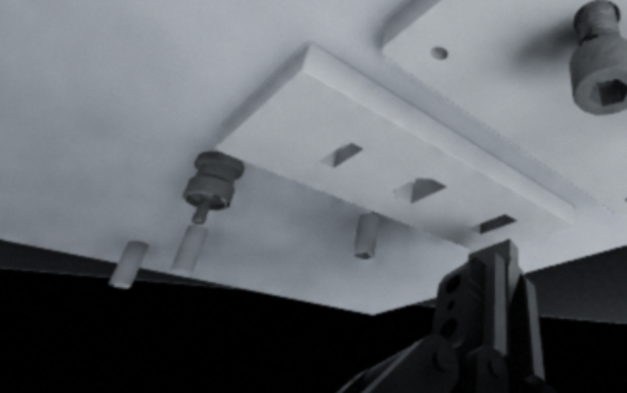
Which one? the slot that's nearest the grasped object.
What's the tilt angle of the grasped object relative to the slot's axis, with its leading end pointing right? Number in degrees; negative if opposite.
3
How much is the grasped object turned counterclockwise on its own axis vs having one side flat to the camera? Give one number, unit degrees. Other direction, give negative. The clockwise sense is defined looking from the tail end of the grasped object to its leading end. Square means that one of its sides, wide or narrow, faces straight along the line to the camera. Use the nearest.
33
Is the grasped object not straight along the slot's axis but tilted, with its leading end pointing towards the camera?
no
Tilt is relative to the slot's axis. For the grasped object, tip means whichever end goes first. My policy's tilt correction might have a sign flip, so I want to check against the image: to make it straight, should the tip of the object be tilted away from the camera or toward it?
The tip should be tilted toward the camera.
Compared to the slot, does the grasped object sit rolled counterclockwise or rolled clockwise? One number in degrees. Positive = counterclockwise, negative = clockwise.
-10
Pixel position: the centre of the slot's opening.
[492, 225]
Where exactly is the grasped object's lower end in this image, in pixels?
[493, 251]
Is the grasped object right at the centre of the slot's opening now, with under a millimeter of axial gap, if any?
no
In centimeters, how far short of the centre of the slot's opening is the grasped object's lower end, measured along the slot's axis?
1.02 cm
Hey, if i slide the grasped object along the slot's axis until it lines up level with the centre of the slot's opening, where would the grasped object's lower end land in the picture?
[493, 226]
